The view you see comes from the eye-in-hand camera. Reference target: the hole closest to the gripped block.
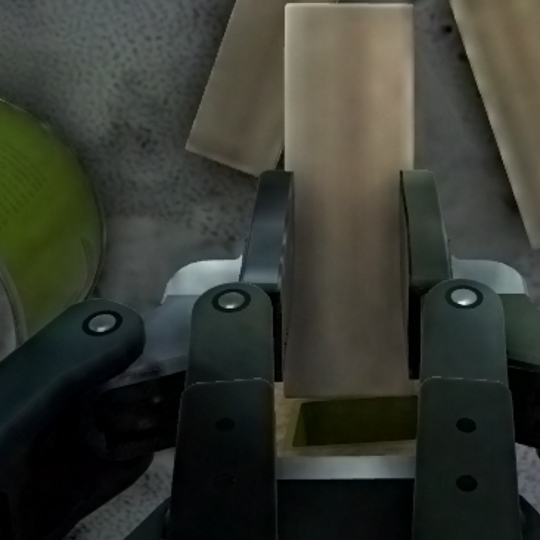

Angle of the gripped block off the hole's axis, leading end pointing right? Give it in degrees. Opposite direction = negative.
-8
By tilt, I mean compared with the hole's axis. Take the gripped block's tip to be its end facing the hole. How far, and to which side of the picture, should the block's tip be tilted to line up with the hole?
8° to the right
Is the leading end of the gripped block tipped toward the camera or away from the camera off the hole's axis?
toward
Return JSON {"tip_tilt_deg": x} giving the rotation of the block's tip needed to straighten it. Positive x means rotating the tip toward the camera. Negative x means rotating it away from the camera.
{"tip_tilt_deg": -14}
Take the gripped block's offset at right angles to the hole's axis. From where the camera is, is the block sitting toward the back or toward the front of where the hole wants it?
front
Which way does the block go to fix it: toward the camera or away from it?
Away from the camera, 10.1 mm.
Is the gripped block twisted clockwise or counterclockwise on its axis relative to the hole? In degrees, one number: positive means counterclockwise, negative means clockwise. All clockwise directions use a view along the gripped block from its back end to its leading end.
8
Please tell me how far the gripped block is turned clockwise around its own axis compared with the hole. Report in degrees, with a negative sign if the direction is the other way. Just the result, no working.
-8
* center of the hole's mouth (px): (356, 420)
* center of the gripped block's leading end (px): (347, 386)
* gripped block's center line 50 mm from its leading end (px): (348, 133)
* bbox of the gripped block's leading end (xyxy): [283, 373, 414, 399]
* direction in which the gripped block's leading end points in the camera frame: [0.00, 1.00, -0.01]
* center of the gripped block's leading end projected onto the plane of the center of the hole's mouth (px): (356, 450)
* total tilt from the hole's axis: 16°
